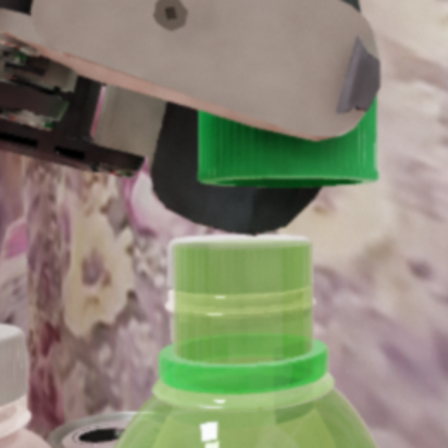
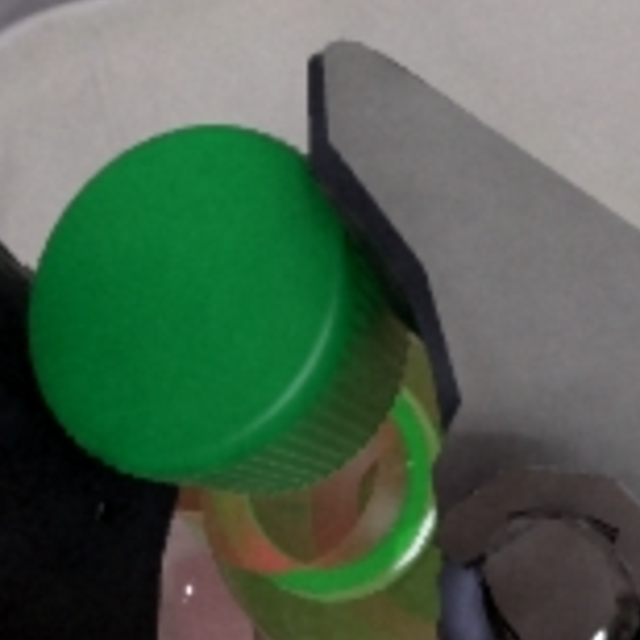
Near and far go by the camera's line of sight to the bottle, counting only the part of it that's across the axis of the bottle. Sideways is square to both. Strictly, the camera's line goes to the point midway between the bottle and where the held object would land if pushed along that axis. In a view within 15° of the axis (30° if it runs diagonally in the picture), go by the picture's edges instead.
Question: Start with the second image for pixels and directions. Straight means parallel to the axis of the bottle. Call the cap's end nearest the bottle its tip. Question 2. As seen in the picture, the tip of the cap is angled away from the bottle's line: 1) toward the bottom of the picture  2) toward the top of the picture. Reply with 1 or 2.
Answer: 2
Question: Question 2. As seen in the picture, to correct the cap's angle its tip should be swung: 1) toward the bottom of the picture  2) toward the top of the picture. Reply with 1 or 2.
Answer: 1
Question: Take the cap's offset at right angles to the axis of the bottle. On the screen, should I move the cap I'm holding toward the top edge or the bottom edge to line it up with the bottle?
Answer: bottom
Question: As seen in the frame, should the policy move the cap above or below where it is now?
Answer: Below
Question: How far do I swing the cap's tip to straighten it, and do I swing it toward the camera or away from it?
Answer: 2°, away from the camera
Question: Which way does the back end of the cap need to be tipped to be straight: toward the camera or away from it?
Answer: The back end needs to be tipped toward the camera.
